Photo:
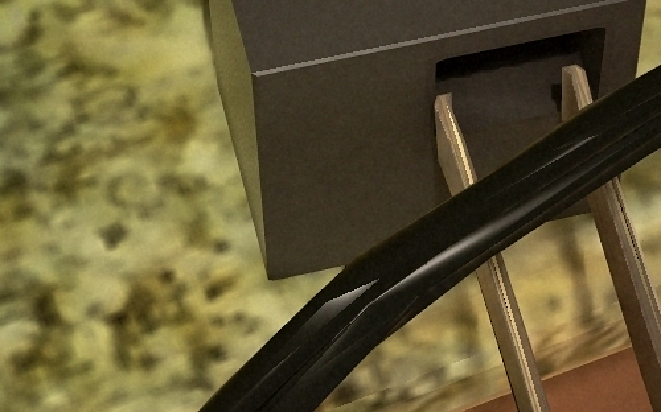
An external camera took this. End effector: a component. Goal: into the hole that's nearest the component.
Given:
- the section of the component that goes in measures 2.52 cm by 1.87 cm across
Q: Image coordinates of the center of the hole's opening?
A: (518, 82)
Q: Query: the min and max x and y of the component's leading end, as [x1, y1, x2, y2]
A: [432, 59, 580, 151]
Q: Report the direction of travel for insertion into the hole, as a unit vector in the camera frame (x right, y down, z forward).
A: [-0.23, -0.81, 0.54]
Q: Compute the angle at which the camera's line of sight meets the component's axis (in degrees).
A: 58
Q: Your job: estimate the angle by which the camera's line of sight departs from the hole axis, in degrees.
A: 57
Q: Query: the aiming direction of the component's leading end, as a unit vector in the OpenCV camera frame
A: [-0.22, -0.82, 0.54]
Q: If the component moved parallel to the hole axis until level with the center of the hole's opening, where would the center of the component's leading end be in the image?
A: (503, 96)
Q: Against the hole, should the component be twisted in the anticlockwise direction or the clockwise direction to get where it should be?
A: clockwise
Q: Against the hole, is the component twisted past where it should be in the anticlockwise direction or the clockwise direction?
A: anticlockwise
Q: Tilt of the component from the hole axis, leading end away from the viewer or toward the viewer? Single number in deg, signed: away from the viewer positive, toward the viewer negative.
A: -1
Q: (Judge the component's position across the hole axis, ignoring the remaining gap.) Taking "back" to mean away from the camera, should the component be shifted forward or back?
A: forward
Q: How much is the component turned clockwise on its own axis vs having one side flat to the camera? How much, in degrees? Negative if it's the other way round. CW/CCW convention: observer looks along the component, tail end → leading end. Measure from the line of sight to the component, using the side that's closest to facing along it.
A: 9
